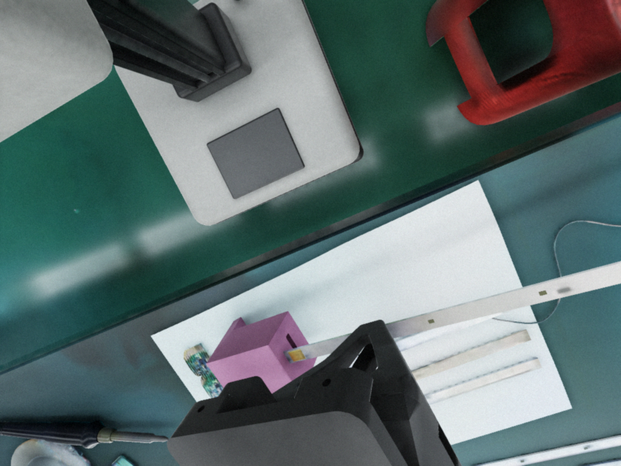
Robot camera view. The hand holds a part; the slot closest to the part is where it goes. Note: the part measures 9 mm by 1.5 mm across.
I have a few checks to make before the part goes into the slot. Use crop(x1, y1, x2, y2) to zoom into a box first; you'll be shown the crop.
crop(260, 310, 360, 410)
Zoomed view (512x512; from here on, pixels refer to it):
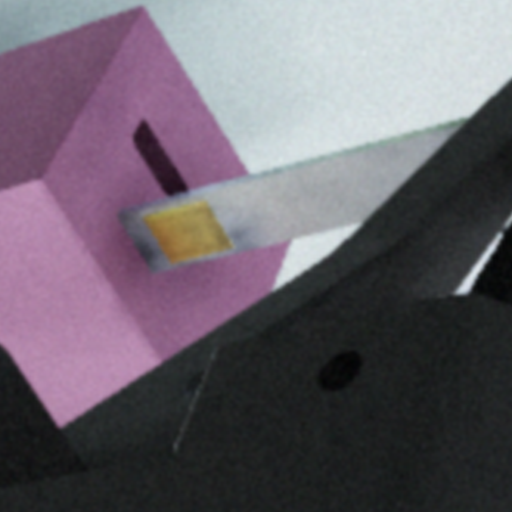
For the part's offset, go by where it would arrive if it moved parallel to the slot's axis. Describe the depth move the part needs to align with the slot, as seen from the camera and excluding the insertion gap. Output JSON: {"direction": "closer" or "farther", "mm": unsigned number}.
{"direction": "farther", "mm": 9}
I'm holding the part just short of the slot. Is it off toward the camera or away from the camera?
It's off toward the camera.
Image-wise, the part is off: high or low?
Low
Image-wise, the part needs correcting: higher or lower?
Higher
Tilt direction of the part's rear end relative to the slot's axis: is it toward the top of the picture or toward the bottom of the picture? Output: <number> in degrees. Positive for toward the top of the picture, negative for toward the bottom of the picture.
-0.7
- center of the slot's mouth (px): (160, 164)
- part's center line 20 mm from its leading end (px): (269, 207)
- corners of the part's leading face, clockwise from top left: (120, 208), (156, 266), (152, 273), (116, 216)
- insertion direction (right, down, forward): [-0.82, 0.38, 0.43]
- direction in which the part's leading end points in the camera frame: [-0.82, 0.37, 0.44]
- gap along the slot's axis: 0 mm
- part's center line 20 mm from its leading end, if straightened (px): (269, 205)
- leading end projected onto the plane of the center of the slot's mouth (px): (133, 242)
